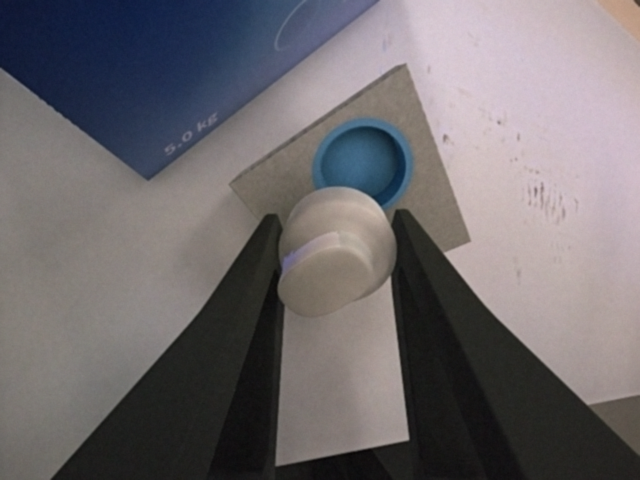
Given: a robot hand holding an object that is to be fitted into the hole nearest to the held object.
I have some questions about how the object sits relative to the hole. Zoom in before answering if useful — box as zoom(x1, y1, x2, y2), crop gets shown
zoom(200, 130, 460, 390)
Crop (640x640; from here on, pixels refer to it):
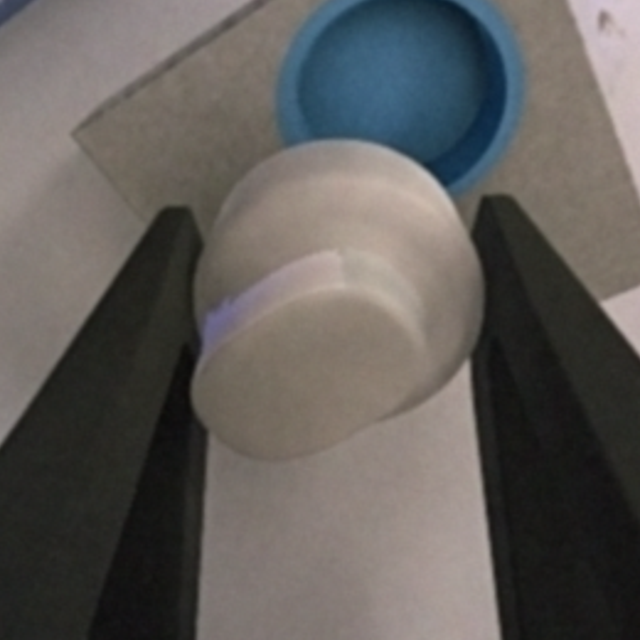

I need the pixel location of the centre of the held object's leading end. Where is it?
[336, 262]

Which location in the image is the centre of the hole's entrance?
[398, 105]

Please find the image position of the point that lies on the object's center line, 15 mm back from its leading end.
[337, 321]

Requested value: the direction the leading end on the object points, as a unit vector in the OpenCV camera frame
[0.05, -0.45, 0.89]

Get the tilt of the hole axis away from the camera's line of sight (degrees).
18

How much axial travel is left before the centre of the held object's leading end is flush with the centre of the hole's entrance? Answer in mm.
32.9 mm

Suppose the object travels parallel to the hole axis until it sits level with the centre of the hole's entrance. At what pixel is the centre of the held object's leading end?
[333, 167]

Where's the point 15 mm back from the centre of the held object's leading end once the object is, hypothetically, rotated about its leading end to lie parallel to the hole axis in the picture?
[338, 331]

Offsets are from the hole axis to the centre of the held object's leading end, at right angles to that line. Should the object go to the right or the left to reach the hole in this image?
The right

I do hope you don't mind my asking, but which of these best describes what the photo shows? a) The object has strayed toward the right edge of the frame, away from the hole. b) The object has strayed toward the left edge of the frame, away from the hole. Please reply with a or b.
b

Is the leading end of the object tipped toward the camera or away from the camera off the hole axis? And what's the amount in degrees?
5° away

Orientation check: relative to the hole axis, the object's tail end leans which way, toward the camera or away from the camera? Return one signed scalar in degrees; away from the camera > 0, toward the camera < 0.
-5

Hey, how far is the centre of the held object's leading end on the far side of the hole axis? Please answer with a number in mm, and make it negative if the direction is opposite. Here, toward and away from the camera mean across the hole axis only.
8.8

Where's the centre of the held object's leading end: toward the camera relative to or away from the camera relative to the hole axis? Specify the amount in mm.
8.8 mm away
